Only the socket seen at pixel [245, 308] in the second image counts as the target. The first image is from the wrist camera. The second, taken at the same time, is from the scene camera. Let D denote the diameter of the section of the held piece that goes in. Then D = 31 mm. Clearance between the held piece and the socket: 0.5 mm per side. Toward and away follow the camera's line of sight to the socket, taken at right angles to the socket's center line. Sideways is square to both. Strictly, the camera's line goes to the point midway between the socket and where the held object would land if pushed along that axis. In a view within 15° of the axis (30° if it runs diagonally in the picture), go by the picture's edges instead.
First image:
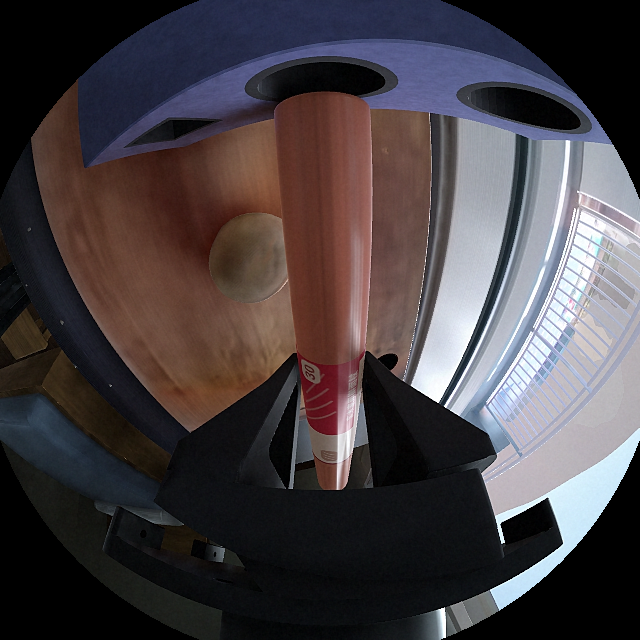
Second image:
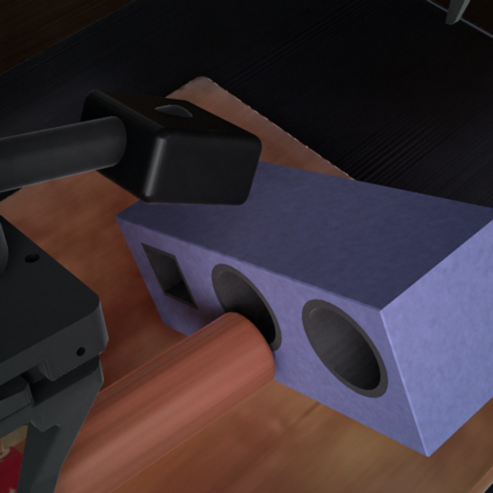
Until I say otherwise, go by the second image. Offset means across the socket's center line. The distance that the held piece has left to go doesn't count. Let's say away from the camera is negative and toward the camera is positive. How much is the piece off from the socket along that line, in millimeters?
-14.5 mm
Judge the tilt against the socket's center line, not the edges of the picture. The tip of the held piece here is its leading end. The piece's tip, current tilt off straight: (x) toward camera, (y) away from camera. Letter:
y
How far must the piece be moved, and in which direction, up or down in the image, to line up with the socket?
12.5 mm up
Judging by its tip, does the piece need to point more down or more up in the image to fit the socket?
up
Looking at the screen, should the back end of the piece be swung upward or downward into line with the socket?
downward
